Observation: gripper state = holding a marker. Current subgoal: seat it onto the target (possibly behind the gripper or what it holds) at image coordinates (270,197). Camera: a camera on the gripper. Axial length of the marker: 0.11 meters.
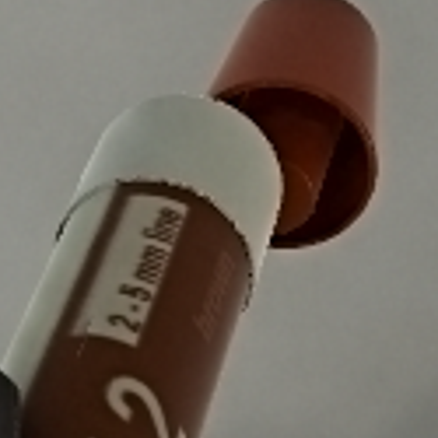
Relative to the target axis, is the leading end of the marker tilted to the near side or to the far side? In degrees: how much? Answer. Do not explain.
2° to the far side
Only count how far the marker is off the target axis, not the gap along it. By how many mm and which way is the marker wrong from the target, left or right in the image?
8 mm left
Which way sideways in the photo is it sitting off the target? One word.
left
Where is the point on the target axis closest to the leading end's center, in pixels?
x=264, y=220
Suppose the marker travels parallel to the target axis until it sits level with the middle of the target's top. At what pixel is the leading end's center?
x=195, y=152
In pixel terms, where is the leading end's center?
x=188, y=175
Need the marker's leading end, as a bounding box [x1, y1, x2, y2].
[94, 88, 283, 259]
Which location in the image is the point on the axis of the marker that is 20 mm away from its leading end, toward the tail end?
x=146, y=287
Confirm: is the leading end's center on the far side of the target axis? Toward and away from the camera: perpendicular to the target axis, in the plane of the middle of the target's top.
no
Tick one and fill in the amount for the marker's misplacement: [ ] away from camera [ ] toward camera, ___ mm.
Toward camera, 3 mm
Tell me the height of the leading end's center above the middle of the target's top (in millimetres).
4
